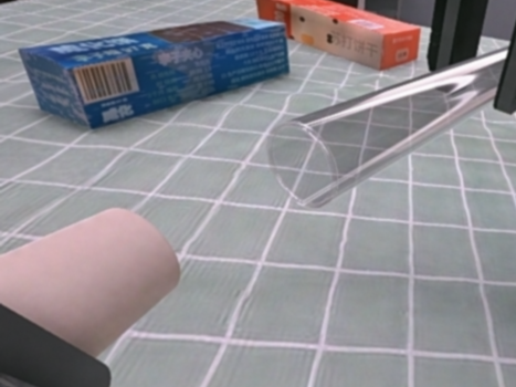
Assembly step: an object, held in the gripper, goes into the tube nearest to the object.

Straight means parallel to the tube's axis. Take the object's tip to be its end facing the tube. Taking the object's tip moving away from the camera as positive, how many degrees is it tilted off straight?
9°
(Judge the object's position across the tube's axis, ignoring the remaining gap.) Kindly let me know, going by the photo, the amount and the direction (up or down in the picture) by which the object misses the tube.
Down, 1.3 mm
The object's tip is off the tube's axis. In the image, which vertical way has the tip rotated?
Up
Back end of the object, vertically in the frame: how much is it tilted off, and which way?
7°, down
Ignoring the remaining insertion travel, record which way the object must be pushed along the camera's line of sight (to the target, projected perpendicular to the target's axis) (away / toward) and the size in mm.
Toward, 3.1 mm
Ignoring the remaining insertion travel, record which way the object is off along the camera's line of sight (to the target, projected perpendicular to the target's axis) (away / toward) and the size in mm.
Away, 3.1 mm
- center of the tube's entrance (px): [298, 167]
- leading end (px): [142, 249]
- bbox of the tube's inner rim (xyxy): [269, 127, 329, 204]
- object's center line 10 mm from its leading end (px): [76, 291]
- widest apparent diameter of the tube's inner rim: 83 px
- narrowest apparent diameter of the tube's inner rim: 51 px
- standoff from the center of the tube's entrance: 31.2 mm
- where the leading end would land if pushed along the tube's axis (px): [293, 176]
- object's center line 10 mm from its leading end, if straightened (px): [67, 285]
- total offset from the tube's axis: 3.4 mm
